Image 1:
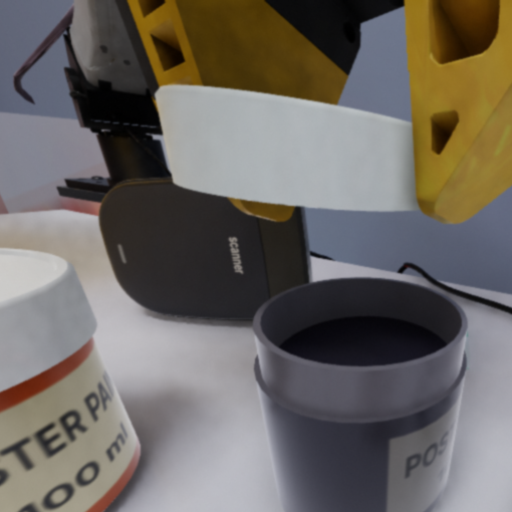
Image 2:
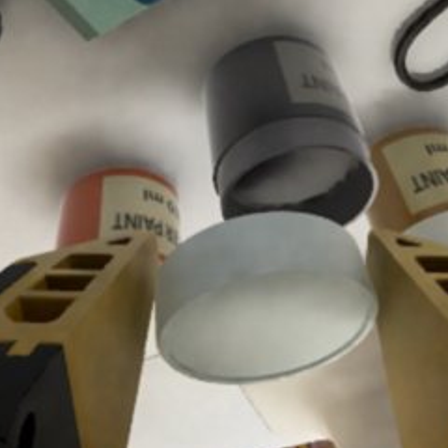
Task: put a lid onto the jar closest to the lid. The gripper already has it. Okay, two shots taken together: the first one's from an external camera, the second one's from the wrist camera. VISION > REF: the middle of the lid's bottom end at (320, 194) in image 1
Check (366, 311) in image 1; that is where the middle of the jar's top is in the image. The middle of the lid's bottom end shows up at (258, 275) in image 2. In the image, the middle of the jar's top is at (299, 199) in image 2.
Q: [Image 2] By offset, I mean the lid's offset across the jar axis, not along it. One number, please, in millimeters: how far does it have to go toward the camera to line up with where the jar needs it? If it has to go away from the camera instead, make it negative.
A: -5.5 mm
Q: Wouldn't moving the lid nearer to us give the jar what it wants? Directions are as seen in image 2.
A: No
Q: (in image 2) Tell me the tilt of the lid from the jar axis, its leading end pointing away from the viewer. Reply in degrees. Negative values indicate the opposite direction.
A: 2
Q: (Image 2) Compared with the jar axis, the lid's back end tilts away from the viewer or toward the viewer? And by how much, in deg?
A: 2° toward
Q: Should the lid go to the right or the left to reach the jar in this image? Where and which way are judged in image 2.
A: The right
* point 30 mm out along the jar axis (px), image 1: (366, 174)
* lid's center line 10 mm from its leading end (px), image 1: (318, 146)
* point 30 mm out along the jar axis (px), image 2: (326, 294)
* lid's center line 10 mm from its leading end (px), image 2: (265, 312)
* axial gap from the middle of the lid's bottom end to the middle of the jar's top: 0.0242 m
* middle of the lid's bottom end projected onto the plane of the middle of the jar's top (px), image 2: (244, 200)
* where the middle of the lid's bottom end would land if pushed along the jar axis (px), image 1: (325, 289)
